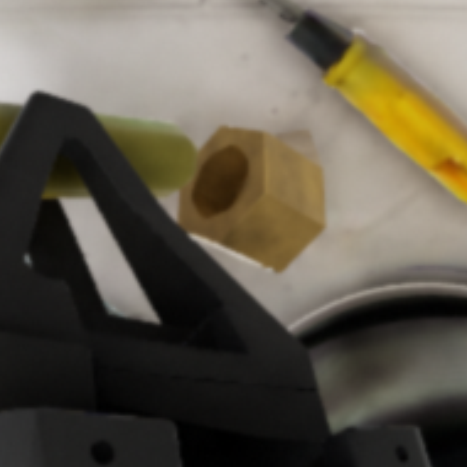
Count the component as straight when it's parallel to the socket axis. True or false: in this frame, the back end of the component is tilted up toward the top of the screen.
False

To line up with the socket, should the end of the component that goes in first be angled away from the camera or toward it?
toward

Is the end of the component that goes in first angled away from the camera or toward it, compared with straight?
away
